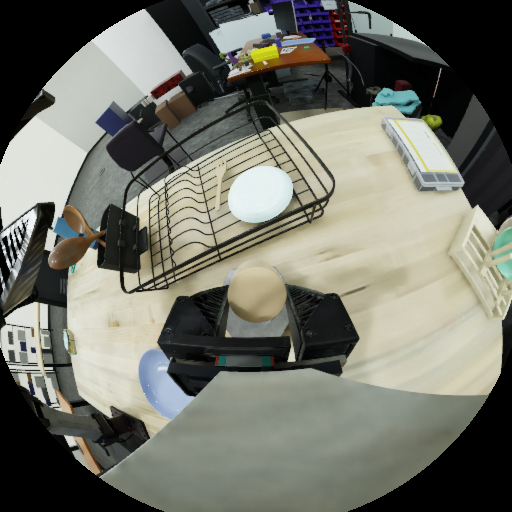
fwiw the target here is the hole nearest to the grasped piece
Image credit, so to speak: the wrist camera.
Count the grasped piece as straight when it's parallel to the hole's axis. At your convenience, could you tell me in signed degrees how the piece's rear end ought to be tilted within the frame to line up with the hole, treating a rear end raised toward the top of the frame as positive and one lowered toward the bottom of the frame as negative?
+8°

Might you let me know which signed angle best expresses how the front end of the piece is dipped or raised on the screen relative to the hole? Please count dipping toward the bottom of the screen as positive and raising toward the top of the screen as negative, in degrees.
-8°

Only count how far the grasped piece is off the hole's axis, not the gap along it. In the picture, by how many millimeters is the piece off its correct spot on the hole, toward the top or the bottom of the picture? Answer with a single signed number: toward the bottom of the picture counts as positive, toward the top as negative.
-35.2 mm
